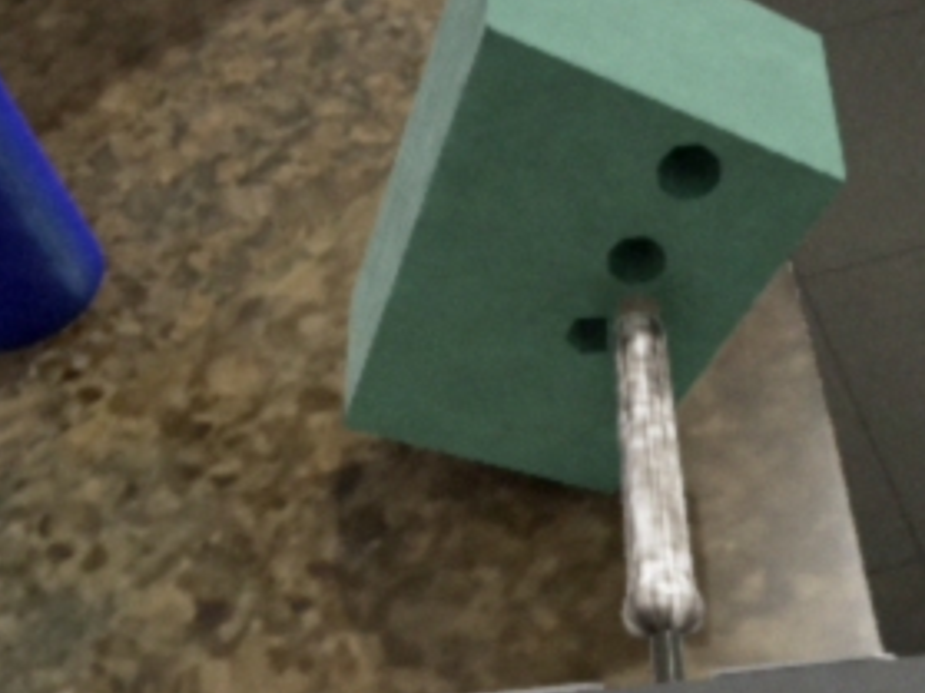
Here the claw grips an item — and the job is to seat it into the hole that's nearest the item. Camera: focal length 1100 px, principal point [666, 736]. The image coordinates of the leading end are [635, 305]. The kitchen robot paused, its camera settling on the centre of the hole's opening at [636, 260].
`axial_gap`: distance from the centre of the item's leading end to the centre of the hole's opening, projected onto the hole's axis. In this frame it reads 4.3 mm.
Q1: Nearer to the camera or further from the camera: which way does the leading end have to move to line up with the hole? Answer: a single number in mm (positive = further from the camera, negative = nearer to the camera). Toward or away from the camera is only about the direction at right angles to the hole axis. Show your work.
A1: Leading end at [635, 305], hole at [636, 260]
Gap along the axis ≈ 4.3 mm
Pushed straight in, it lands at [634, 289]
Its miss has a component of 28.0 px further from the camera
Scale that way ≈ 4.07 px/mm
Offset = 28.0 / 4.07 = 6.9 mm
Answer: -6.9
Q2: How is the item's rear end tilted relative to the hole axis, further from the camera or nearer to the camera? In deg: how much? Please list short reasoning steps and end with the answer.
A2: If it were straight, the item would be seen about 45° from end-on
It's seen about 45° from end-on
Its rear end leans 45 - 45 = 0°
Answer: 0 degrees
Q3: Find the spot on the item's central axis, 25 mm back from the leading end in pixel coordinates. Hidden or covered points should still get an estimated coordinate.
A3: [645, 408]
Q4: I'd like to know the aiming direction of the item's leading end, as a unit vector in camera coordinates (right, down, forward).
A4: [-0.08, -0.91, 0.40]
